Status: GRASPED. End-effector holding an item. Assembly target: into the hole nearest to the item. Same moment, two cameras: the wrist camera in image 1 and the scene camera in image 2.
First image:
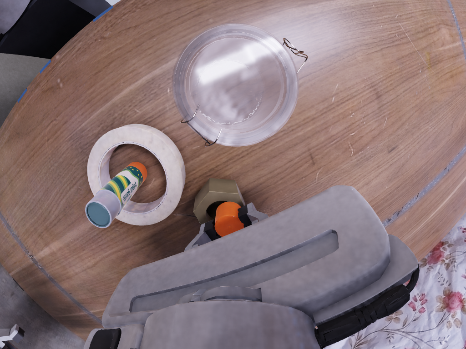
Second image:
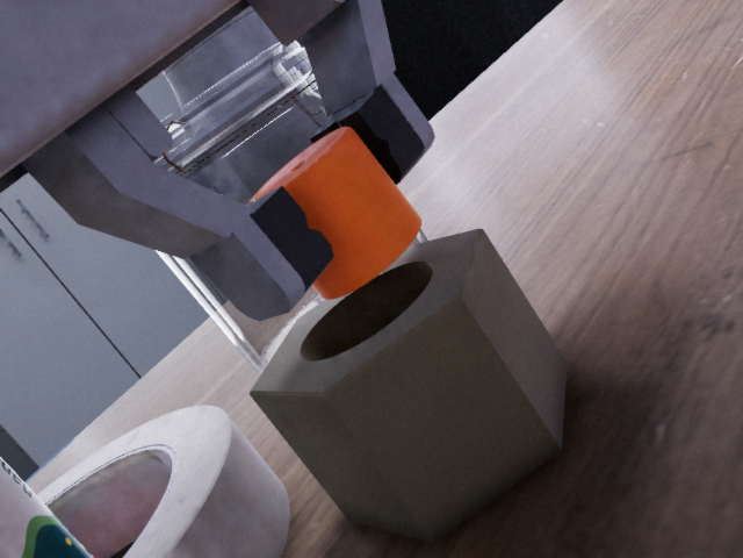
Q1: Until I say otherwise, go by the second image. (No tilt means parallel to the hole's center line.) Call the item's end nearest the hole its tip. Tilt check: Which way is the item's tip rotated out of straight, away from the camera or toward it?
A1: The tip is rotated 2° away from the camera.
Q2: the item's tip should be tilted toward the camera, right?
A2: yes
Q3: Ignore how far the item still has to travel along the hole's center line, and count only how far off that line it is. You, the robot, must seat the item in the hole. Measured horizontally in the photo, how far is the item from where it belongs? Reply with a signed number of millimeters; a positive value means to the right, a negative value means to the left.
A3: +7 mm
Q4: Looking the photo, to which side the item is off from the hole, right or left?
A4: Right
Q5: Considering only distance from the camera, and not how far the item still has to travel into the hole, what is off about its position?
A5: It is too far from the camera
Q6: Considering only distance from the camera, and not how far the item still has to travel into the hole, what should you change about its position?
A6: Move it closer to the camera
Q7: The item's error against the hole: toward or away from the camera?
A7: Away
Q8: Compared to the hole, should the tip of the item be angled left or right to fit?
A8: Left.
